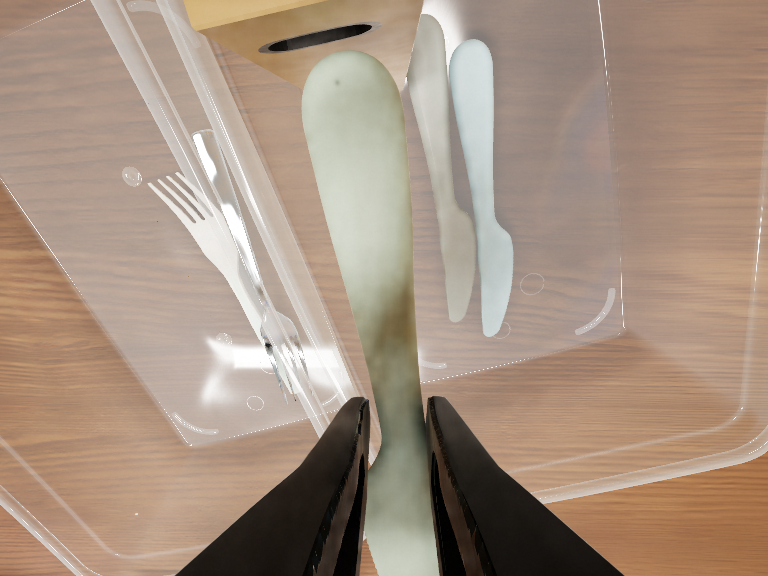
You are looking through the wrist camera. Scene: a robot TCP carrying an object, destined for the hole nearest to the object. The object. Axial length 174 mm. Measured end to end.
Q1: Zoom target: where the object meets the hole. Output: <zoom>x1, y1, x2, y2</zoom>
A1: <zoom>30, 0, 490, 460</zoom>
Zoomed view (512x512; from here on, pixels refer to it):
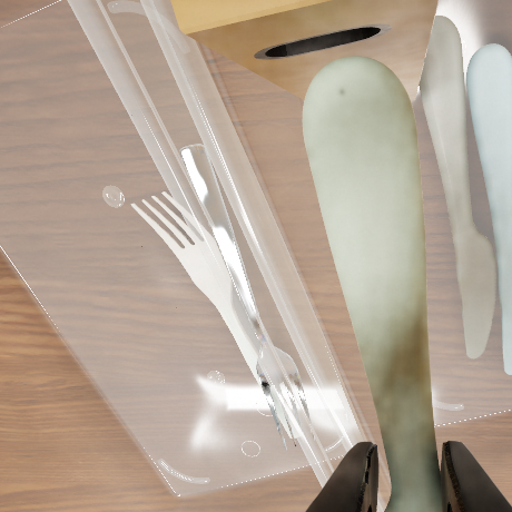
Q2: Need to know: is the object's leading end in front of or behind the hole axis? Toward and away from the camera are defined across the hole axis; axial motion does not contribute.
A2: In front
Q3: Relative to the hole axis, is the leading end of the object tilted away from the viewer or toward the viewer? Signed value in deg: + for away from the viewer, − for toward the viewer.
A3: 11
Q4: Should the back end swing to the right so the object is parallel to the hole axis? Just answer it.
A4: Yes
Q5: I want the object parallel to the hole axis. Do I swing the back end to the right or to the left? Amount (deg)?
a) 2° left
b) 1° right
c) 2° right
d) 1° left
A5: c
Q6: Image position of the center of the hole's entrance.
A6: (322, 42)
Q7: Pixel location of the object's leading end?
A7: (346, 58)
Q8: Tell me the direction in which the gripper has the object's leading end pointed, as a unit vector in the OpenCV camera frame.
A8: [-0.16, -0.97, -0.19]
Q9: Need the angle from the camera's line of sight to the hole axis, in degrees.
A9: 76
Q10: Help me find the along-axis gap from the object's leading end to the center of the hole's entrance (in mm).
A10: 4.1
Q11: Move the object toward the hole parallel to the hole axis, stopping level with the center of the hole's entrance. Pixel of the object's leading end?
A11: (342, 33)
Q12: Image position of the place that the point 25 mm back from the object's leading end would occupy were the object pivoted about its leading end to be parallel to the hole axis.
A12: (372, 192)
